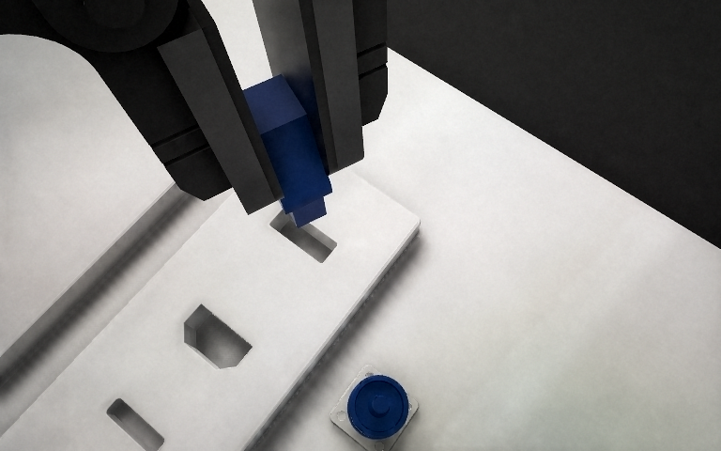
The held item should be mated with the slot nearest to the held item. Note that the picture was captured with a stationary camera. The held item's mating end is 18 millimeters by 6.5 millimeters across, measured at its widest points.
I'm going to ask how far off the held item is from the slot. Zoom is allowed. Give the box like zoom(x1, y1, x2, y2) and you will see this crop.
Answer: zoom(130, 60, 440, 370)
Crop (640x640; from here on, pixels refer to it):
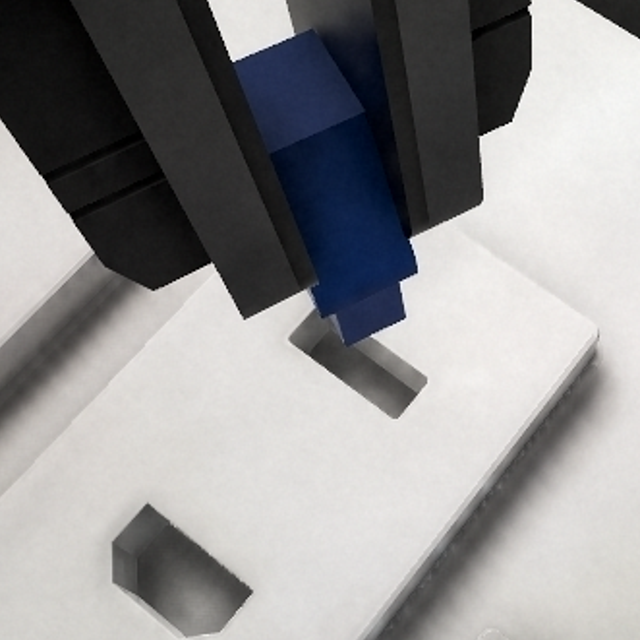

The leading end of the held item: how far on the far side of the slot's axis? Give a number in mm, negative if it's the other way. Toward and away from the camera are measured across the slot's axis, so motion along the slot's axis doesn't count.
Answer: -6.0

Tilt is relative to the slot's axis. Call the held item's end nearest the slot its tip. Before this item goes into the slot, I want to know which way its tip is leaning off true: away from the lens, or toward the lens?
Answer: Toward the lens

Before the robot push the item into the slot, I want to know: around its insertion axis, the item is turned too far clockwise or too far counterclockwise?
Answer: Too far clockwise
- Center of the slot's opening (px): (357, 359)
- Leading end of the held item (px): (337, 261)
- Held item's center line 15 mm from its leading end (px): (311, 173)
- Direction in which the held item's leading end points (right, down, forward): [0.03, 0.43, 0.90]
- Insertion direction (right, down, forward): [-0.02, 0.37, 0.93]
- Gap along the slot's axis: 42.2 mm
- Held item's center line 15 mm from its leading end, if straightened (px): (318, 183)
